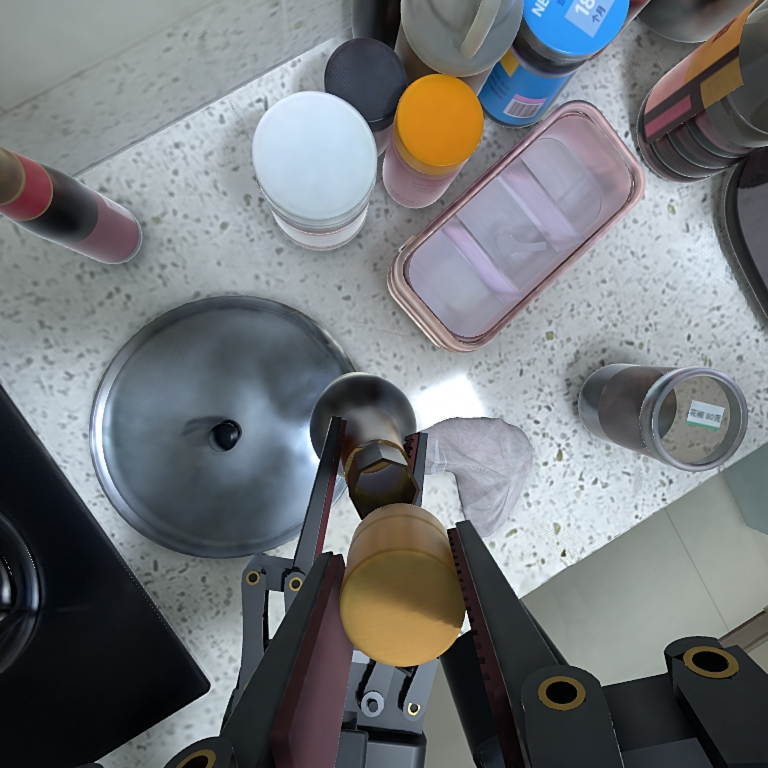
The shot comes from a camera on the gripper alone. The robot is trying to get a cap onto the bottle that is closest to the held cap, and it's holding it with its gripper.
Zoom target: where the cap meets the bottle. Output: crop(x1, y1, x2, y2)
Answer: crop(250, 420, 520, 690)
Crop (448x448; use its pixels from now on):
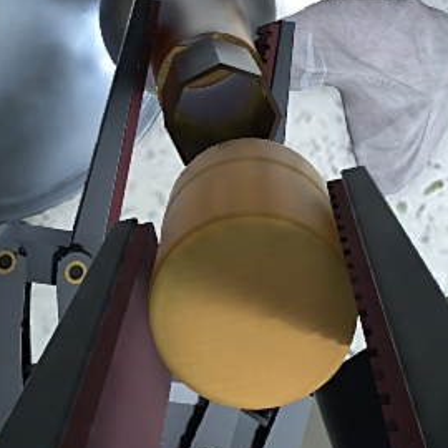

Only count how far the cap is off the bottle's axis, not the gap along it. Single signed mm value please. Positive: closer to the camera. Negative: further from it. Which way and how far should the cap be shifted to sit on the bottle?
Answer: 9

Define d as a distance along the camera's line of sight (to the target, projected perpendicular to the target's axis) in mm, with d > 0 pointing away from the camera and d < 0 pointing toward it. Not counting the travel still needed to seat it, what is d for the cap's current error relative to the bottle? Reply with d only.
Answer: 9

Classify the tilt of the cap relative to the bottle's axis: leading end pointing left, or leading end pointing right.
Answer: right

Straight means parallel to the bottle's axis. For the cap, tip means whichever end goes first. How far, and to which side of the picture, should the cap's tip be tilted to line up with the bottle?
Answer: 8° to the left
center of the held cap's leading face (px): (249, 216)
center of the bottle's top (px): (223, 120)
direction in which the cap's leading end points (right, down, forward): [0.02, -0.14, 0.99]
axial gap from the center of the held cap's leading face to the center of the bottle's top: 33 mm
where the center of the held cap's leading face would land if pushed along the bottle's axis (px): (230, 157)
